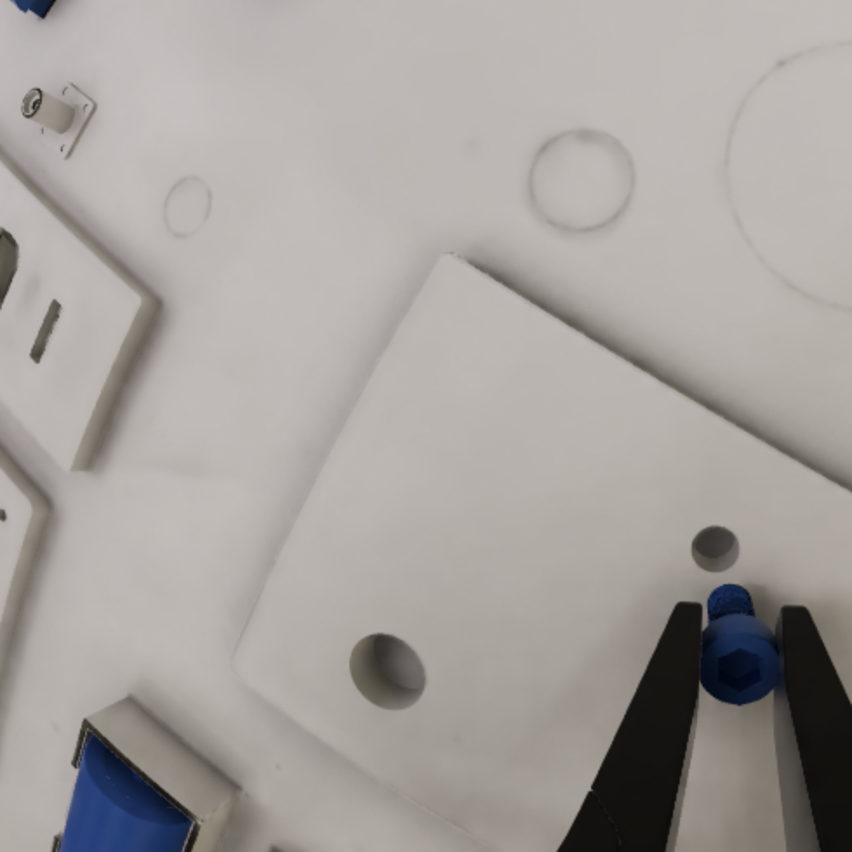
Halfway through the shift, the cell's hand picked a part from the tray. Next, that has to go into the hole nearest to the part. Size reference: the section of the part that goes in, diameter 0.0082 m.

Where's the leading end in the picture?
(729, 602)
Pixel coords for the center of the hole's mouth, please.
(715, 549)
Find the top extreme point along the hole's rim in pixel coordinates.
(715, 526)
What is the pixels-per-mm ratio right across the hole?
5.3
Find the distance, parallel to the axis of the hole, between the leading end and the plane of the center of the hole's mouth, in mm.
Hard to tell from nearly end-on: about 0 to 16 mm. A look from the side would help.
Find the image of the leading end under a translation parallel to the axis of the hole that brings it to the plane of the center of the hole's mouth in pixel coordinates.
(727, 595)
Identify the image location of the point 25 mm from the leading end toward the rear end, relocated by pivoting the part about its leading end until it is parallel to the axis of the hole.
(737, 642)
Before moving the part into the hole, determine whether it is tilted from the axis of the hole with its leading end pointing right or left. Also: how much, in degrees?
0°
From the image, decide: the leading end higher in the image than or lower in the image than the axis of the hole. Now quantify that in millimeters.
Lower, 9.1 mm
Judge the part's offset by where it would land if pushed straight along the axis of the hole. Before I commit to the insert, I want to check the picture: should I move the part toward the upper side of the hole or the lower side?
Move it toward the upper side in the picture.
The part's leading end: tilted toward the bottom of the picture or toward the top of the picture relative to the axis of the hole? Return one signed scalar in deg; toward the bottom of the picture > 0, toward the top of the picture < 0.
-8
